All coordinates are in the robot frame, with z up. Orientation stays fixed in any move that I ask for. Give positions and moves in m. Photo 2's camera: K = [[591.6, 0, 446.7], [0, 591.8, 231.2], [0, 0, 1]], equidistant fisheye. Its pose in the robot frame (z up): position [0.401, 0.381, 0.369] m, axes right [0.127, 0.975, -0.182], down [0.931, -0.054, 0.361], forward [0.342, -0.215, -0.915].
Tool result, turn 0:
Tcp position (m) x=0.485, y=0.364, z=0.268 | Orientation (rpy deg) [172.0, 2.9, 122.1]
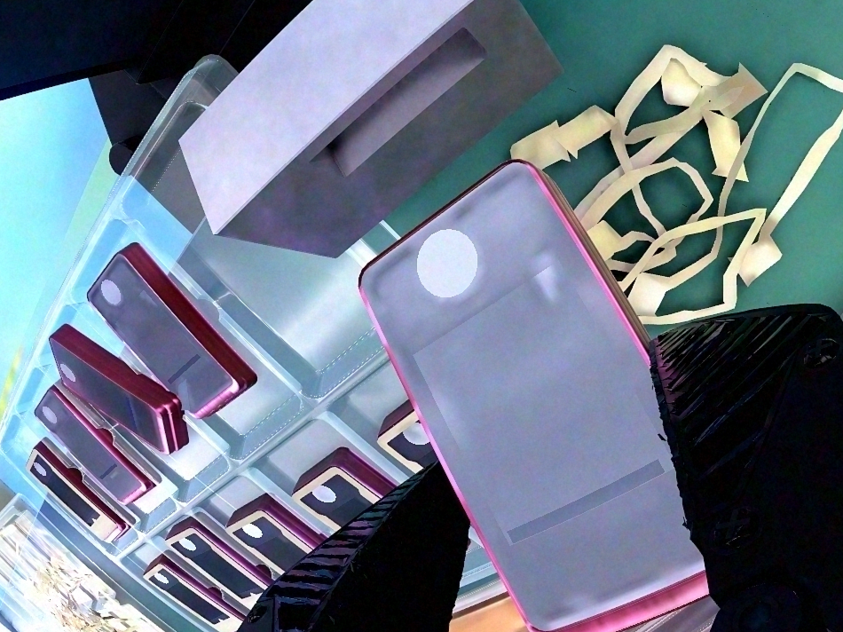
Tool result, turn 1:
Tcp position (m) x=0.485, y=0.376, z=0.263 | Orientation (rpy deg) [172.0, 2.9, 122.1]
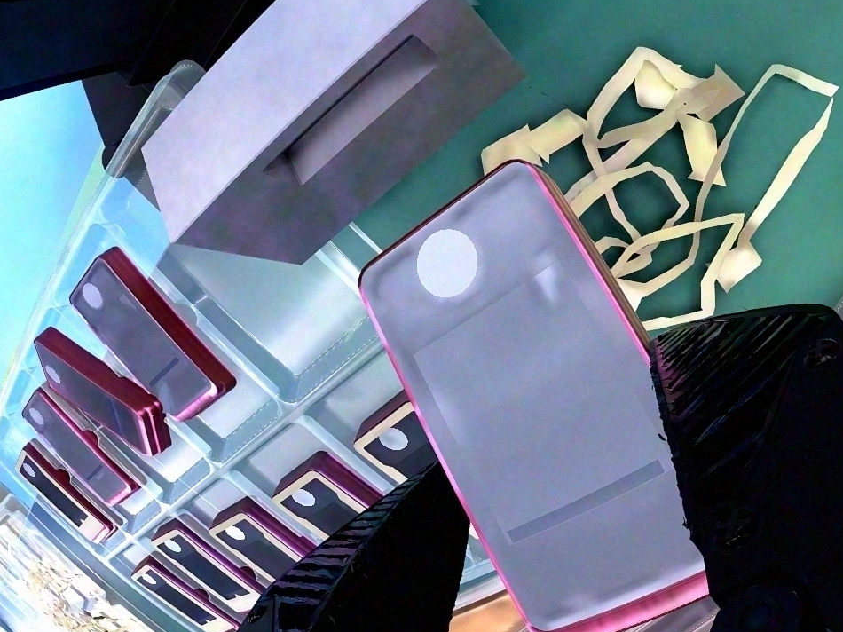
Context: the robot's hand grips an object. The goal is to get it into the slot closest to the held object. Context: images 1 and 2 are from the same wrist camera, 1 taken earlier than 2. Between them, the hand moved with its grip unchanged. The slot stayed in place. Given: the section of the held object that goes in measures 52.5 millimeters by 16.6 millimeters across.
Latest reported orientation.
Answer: [172.0, 2.9, 122.1]
